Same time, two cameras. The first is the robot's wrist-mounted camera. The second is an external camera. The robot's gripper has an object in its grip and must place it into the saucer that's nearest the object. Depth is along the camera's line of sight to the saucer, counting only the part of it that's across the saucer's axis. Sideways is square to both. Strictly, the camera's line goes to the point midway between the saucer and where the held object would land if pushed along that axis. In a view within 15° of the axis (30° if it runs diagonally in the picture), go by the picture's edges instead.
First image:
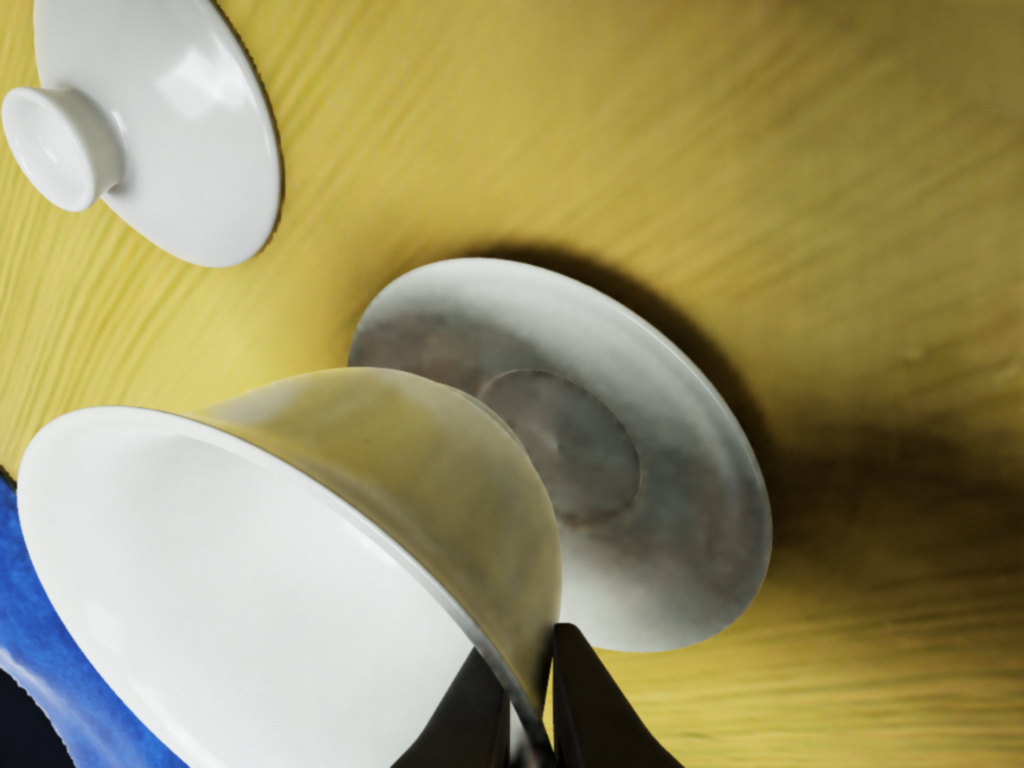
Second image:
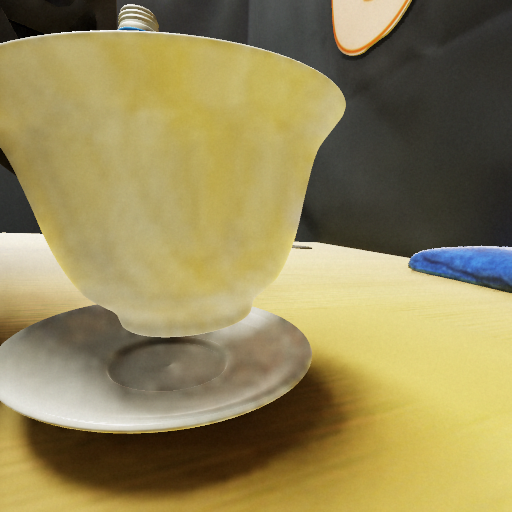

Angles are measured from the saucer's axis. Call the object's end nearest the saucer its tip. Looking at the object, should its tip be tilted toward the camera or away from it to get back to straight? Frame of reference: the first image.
toward
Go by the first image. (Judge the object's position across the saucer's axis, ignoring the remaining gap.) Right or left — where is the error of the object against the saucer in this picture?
Left
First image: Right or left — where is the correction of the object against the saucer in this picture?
Right
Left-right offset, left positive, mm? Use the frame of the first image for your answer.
13 mm
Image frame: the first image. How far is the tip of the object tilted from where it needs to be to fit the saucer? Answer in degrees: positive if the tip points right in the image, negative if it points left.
-3°
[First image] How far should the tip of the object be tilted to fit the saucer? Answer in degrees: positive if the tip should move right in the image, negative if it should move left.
+3°
